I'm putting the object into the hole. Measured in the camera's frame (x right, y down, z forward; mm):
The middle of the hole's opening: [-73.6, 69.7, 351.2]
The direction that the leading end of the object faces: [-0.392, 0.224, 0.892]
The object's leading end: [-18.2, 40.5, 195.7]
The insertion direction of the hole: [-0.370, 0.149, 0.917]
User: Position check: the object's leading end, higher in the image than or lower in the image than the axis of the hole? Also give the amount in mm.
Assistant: higher, 4 mm
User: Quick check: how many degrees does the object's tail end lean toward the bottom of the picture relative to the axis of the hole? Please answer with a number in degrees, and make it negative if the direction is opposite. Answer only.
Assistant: -4
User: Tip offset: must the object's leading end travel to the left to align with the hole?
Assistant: no
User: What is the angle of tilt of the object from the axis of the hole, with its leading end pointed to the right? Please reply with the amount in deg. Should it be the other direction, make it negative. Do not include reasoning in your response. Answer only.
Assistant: -1
